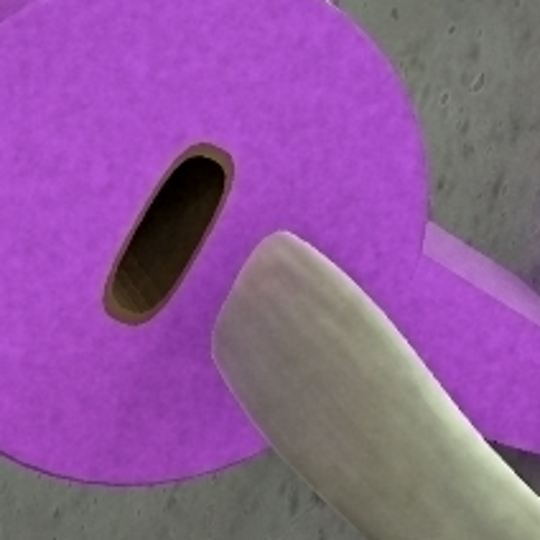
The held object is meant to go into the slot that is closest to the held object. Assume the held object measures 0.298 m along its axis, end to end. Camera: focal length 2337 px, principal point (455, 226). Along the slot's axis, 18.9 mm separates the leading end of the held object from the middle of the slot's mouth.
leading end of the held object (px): (247, 288)
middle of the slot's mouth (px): (168, 234)
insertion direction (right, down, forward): [-0.39, -0.36, 0.85]
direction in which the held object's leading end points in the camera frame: [-0.33, -0.27, 0.91]
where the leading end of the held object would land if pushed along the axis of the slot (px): (202, 233)
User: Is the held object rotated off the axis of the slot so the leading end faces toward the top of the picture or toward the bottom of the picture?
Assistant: down
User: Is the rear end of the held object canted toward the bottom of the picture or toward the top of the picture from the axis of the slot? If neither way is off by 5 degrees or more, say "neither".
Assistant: up
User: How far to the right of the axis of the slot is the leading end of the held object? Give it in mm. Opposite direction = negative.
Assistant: 4.5
